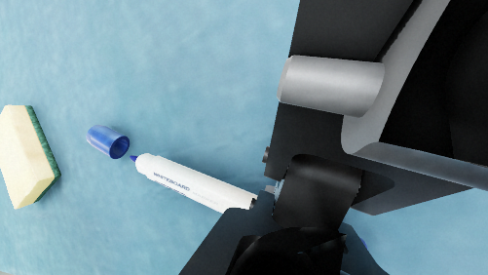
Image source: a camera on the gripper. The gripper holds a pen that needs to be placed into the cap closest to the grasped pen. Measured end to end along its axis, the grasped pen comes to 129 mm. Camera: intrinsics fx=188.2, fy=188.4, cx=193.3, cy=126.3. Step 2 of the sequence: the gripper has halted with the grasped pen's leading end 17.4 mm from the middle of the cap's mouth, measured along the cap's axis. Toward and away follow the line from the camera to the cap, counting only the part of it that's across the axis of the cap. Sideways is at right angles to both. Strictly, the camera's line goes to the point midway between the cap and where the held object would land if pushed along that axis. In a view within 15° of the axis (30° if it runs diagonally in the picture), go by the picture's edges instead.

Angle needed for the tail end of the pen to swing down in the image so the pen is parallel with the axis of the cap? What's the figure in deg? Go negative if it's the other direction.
5

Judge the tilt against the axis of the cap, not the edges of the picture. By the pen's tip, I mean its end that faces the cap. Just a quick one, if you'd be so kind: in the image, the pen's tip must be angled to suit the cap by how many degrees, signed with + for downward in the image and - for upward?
-5°

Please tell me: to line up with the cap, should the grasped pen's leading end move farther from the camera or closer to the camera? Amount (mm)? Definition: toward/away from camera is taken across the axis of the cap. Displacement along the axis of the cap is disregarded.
6.9 mm farther
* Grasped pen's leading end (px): (130, 156)
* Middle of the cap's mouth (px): (120, 147)
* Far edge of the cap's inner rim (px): (125, 150)
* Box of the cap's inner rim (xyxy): [112, 139, 127, 156]
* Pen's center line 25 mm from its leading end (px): (160, 169)
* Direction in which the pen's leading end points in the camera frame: [-0.88, -0.27, 0.39]
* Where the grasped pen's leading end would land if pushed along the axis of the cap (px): (113, 147)
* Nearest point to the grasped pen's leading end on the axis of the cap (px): (137, 157)
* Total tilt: 5°
